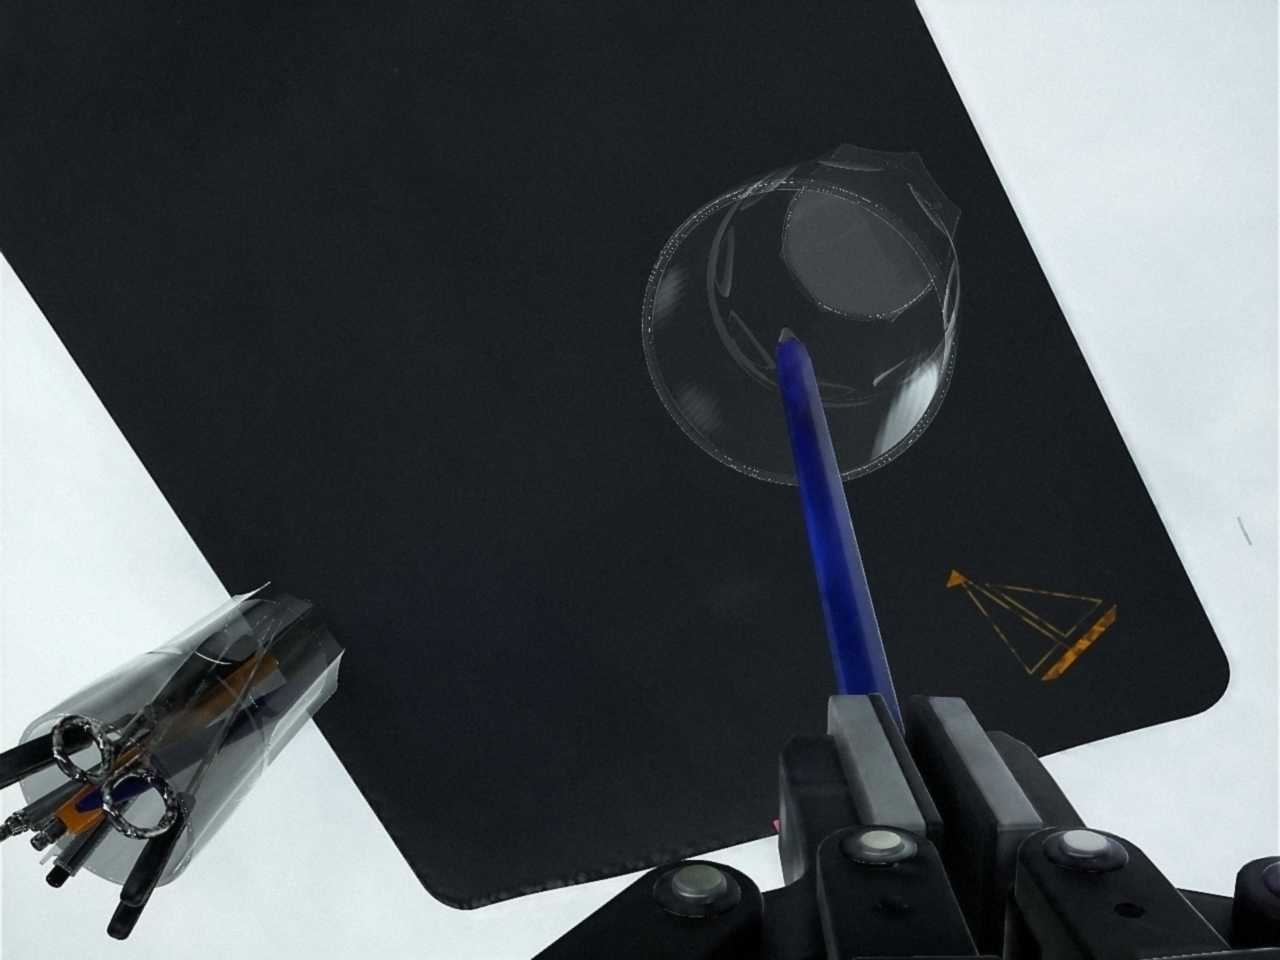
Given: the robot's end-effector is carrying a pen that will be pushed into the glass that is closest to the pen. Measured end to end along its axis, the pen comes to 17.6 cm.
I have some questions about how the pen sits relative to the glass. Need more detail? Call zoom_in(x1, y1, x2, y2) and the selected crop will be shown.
zoom_in(480, 0, 1140, 660)
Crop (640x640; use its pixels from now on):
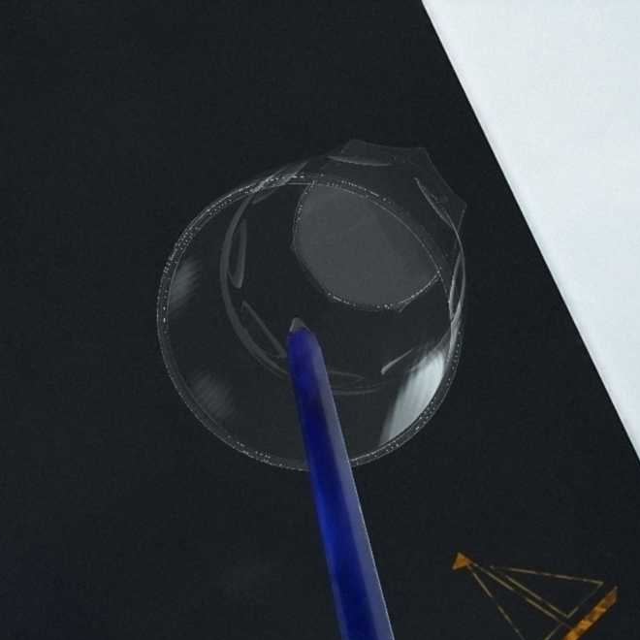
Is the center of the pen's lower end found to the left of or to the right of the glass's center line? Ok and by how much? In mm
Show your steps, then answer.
Leading end at (295, 315), glass at (303, 330)
Gap along the axis ≈ 4.2 mm
Pushed straight in, it lands at (298, 310)
Its miss has a component of 5.1 px left
Scale that way ≈ 3.93 px/mm
Offset = 5.1 / 3.93 = 1.3 mm
Final answer: left, 1.3 mm
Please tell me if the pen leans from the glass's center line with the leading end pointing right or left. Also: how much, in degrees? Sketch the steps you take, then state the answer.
Leading end at (295, 315)
50 mm back along its center line: (315, 407)
If it were straight, that would be at (245, 381)
The difference has a component of 69.1 px right
At about 4.64 px/mm, that's 69.1 / 4.64 = 14.9 mm
Its back end leans asin(14.9 / 50) = 17° that way, so its leading end points left
Final answer: left, 17°
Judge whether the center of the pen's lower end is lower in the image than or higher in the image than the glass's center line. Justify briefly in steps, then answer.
Leading end at (295, 315), glass at (303, 330)
Gap along the axis ≈ 4.2 mm
Pushed straight in, it lands at (298, 310)
Its miss has a component of 18.8 px toward the top of the picture
Scale that way ≈ 3.83 px/mm
Offset = 18.8 / 3.83 = 4.9 mm
Final answer: higher
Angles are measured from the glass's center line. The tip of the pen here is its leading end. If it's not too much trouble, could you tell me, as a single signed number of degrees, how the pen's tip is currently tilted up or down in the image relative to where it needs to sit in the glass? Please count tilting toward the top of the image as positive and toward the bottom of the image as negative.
+6°
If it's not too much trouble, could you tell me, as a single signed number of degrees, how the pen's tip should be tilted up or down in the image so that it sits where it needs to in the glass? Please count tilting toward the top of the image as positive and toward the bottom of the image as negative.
-6°
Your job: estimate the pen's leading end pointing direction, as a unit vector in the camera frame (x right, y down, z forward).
[0.01, -0.50, 0.87]
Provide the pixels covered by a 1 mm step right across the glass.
3.9
